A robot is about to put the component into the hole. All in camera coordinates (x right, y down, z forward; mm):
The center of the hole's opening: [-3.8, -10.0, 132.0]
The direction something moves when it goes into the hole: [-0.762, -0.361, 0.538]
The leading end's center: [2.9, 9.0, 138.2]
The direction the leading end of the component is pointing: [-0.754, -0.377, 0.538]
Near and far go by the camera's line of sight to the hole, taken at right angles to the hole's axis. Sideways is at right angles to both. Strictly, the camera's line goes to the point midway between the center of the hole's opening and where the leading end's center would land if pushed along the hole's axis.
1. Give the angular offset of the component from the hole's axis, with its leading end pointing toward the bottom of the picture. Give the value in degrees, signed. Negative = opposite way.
-1
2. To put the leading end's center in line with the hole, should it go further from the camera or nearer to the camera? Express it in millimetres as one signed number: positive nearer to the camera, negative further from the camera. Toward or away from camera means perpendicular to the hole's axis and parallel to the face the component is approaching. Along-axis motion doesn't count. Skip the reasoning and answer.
+12.8
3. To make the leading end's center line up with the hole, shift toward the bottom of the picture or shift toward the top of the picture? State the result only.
Up
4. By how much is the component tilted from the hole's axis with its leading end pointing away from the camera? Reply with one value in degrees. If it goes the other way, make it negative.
0
